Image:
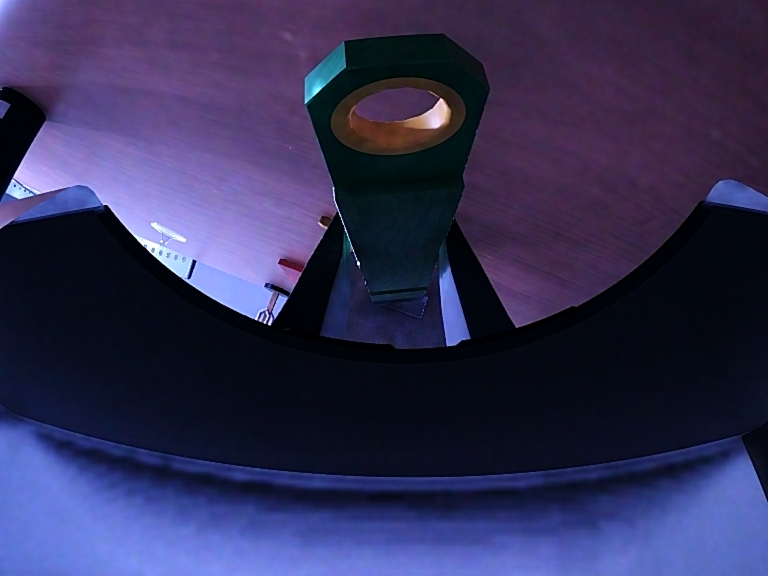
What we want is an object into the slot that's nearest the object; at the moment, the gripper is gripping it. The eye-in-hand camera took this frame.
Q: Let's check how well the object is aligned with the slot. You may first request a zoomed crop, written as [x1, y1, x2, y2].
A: [330, 200, 460, 330]
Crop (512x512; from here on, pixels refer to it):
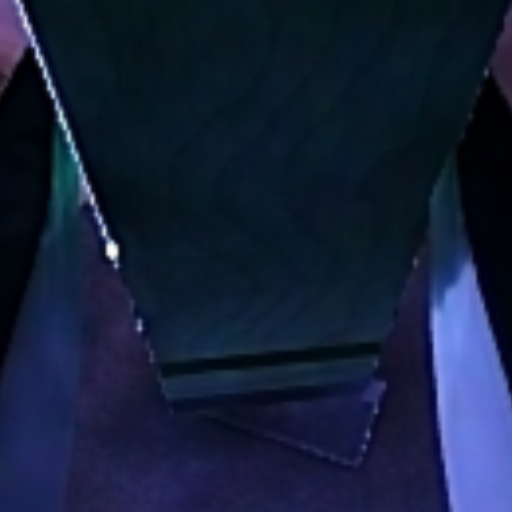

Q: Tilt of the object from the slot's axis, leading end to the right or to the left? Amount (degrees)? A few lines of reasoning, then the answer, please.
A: Leading end at (265, 364)
50 mm back along its center line: (265, 283)
If it were straight, that would be at (268, 263)
The difference has a component of 3.2 px to the left
At about 8.85 px/mm, that's 3.2 / 8.85 = 0.4 mm
Its back end leans asin(0.4 / 50) = 0° that way
So: 0°

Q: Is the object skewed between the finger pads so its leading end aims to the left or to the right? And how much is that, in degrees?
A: 0°

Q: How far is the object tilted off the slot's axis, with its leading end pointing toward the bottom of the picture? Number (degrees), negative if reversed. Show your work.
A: Leading end at (265, 364)
50 mm back along its center line: (265, 283)
If it were straight, that would be at (268, 263)
The difference has a component of 19.8 px toward the bottom of the picture
At about 8.48 px/mm, that's 19.8 / 8.48 = 2.3 mm
Its back end leans asin(2.3 / 50) = 3° that way, so its leading end points toward the top of the picture
So: -3

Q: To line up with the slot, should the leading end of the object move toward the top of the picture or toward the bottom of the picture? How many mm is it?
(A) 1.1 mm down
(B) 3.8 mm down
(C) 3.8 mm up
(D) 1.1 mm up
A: B

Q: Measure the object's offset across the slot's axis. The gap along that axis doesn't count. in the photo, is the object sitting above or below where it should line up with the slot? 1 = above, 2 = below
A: 1

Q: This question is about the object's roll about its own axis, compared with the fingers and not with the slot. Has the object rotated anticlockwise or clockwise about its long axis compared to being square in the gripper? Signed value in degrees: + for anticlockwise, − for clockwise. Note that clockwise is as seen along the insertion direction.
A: 6

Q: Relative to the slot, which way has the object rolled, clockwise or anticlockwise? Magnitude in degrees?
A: 25° anticlockwise

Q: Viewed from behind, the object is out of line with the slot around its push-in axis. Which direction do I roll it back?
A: Clockwise

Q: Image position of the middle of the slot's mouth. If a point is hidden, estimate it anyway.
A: (276, 391)

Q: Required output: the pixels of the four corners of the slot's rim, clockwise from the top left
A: (197, 316), (386, 382), (357, 467), (165, 400)

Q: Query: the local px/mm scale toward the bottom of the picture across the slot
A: 6.8

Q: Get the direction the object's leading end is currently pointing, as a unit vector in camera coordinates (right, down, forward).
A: [0.03, 0.19, 0.98]

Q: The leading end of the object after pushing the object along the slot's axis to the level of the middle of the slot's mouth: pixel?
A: (265, 365)

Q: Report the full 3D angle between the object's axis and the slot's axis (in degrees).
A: 3
